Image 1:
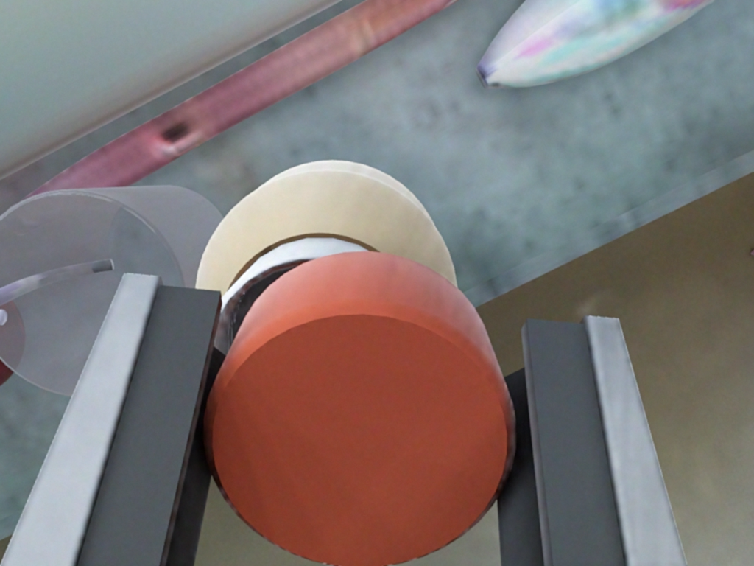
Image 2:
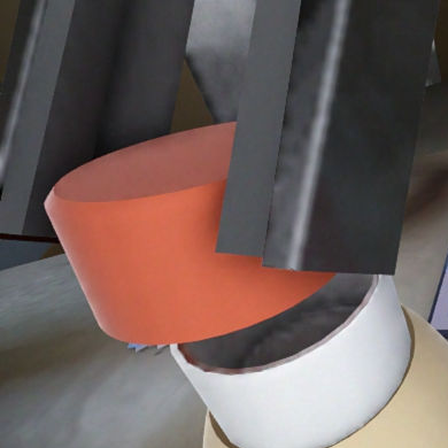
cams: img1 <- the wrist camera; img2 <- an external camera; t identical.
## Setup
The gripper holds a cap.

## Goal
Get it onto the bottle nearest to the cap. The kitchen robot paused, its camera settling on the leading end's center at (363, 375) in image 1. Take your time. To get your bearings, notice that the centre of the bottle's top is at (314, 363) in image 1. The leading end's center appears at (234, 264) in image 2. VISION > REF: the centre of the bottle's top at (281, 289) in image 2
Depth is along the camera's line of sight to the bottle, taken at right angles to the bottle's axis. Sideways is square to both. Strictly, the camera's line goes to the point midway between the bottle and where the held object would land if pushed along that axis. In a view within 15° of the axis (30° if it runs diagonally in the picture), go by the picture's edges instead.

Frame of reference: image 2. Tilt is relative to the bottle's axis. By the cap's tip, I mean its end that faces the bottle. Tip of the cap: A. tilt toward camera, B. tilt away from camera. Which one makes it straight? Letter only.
B
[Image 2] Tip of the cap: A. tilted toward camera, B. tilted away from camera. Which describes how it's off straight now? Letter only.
A
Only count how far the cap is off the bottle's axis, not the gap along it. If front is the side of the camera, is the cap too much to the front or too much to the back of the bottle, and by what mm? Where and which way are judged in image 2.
Too much to the back, 6.0 mm.
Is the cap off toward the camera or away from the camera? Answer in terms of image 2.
away from the camera
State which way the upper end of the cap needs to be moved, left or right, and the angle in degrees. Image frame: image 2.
Left, 8 degrees
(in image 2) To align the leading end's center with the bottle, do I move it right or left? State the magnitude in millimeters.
Right, 4.8 mm
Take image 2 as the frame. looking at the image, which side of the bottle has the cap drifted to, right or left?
left
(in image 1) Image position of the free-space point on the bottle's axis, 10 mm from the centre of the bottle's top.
(310, 384)
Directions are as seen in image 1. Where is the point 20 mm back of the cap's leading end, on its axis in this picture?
(359, 450)
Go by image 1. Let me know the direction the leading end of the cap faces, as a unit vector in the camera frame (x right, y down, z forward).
[0.00, -0.34, 0.94]
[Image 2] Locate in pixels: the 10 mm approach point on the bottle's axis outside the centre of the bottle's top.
(258, 241)
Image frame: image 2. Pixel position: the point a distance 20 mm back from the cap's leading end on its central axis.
(197, 151)
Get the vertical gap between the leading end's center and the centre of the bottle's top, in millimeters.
4.8 mm
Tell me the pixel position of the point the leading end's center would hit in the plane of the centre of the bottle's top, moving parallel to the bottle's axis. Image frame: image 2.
(245, 285)
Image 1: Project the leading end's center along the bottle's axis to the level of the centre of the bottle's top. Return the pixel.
(362, 365)
